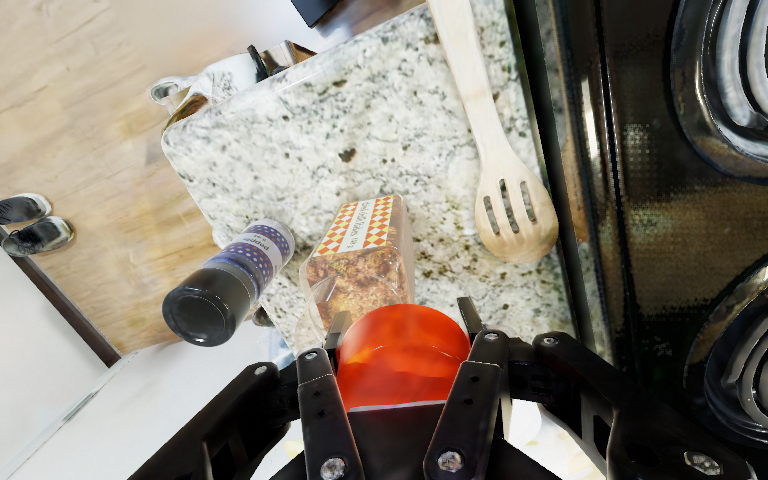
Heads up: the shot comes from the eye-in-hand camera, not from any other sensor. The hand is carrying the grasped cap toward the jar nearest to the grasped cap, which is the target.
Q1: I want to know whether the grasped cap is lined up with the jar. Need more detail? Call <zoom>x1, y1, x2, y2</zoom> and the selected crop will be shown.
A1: <zoom>160, 60, 580, 480</zoom>
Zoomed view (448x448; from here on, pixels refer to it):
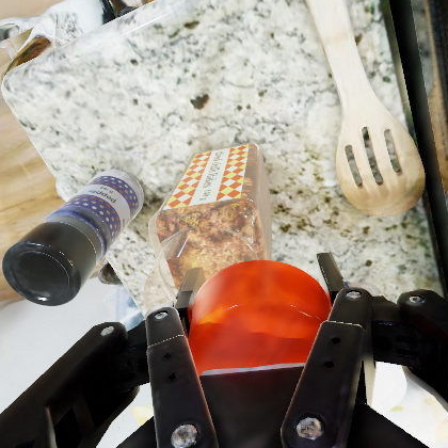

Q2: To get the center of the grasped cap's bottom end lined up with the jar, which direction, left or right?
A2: Left

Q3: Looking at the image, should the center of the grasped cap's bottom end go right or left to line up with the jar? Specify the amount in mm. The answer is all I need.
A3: Left, 25.7 mm
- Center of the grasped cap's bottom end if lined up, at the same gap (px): (200, 310)
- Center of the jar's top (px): (201, 304)
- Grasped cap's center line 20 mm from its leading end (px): (262, 356)
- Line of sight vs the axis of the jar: 43 degrees
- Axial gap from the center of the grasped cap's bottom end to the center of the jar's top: 3.3 mm
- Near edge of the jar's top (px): (204, 254)
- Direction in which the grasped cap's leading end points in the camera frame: [0.04, -0.42, 0.91]
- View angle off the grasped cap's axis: 44 degrees
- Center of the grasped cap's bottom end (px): (261, 315)
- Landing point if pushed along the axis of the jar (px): (261, 309)
